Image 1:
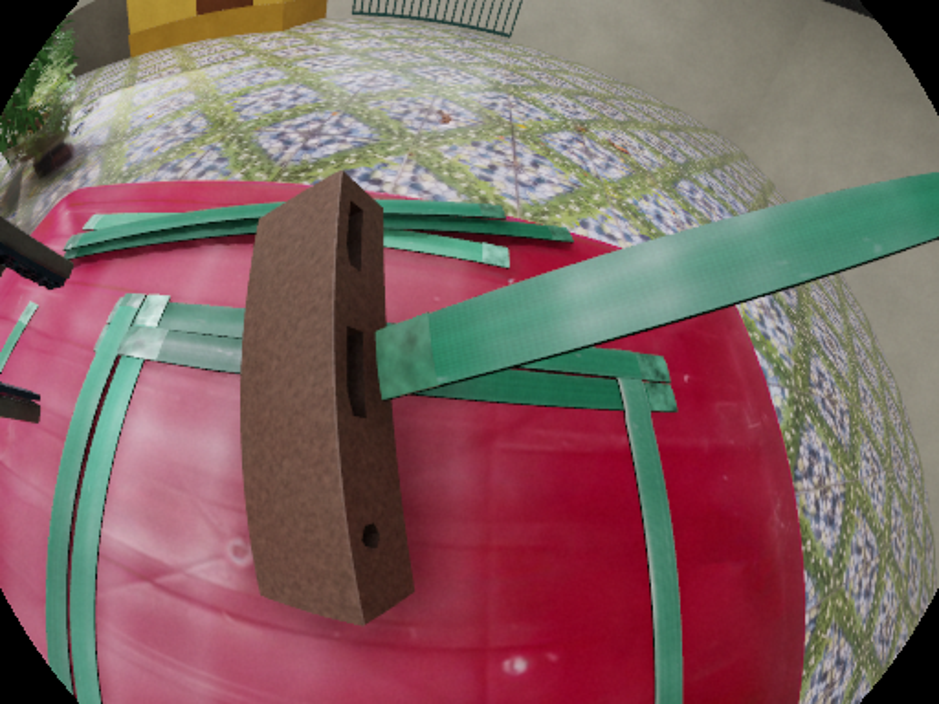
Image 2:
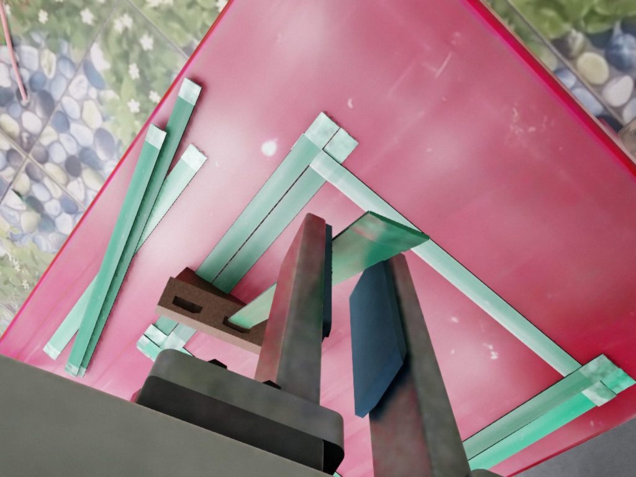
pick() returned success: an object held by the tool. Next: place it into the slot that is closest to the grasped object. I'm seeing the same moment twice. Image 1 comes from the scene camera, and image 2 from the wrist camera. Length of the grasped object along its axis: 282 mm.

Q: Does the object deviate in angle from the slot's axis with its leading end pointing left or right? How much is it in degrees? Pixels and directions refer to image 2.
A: right, 4°
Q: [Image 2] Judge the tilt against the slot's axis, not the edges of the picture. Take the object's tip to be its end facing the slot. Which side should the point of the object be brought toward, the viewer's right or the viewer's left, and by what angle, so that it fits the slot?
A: The viewer's left, 4°
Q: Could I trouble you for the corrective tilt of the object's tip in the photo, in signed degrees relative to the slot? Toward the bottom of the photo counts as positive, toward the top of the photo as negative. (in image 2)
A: +4°
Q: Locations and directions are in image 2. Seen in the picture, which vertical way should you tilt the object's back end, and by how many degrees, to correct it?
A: Up, 4°
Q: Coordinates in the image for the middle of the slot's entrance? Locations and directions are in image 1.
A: [355, 371]
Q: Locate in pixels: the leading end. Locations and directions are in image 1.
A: [379, 365]
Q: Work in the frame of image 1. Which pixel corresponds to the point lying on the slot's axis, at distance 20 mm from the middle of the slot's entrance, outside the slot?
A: [433, 353]
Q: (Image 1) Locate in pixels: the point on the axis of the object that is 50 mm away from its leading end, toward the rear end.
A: [615, 292]
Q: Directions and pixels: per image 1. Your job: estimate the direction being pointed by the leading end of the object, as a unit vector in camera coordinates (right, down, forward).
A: [-0.89, 0.26, 0.38]
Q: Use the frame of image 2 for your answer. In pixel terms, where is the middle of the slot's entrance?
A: [236, 325]
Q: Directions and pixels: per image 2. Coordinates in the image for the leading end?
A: [238, 324]
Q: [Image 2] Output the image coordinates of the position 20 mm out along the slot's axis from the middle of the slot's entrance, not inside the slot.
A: [242, 321]
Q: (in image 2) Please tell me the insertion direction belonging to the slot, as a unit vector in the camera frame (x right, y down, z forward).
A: [-0.32, 0.27, 0.91]
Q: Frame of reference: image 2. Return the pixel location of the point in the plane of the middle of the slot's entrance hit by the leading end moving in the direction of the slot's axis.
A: [236, 325]
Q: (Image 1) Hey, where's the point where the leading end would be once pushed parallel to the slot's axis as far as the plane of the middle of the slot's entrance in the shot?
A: [355, 370]
